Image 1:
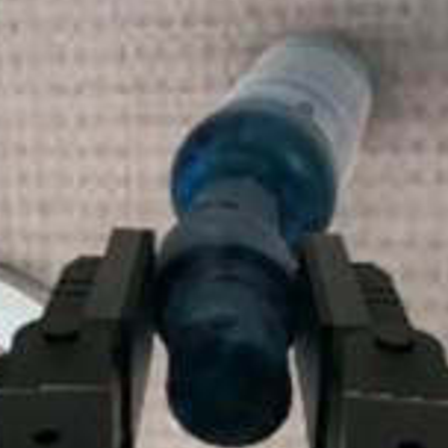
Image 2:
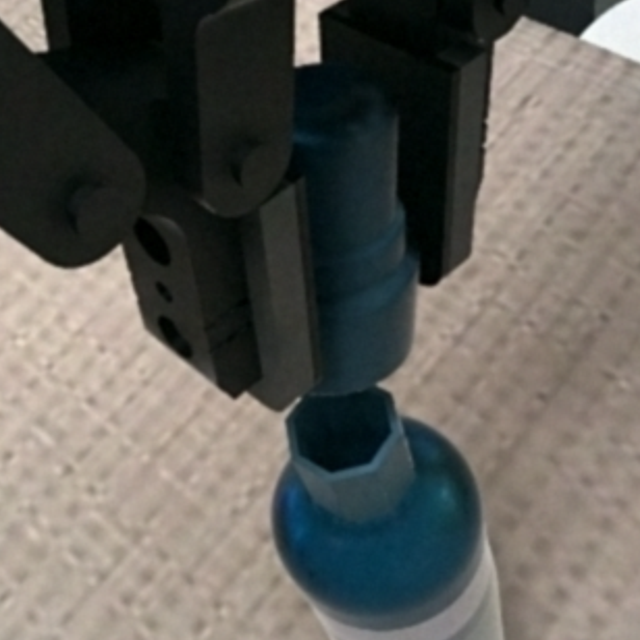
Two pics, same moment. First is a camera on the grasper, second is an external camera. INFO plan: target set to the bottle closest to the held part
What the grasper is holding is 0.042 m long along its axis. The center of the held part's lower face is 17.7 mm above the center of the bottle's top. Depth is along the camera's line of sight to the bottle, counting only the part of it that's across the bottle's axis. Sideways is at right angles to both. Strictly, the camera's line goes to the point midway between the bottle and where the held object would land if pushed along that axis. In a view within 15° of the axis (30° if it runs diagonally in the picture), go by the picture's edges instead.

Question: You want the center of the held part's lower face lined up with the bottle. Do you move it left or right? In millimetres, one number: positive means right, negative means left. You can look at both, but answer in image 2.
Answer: -3.1
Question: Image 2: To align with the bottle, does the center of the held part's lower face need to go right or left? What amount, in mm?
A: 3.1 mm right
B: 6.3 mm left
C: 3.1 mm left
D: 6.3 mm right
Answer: C
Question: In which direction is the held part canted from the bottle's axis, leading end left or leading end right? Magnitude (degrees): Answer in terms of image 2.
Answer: 10° left
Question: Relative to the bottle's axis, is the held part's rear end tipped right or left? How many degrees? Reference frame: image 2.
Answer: 10° right
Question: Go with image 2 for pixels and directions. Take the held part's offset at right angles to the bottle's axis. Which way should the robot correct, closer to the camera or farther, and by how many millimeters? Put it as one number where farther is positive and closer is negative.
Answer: -5.1 mm
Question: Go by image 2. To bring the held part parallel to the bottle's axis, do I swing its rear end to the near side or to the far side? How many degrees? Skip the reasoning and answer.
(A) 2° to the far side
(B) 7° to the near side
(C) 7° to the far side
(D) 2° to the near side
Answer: B
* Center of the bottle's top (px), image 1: (218, 245)
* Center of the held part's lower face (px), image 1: (224, 270)
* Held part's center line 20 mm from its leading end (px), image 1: (223, 321)
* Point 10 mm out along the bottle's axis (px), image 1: (206, 265)
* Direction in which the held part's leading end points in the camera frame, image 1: [0.04, -0.32, 0.95]
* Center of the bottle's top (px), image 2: (342, 426)
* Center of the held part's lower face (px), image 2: (330, 335)
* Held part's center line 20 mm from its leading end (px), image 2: (322, 235)
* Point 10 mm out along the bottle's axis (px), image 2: (330, 396)
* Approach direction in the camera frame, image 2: [0.22, 0.55, 0.81]
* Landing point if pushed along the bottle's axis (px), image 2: (350, 393)
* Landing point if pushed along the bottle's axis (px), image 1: (244, 234)
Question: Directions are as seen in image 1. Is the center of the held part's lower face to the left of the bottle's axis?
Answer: No
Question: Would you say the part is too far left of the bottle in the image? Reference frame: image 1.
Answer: No
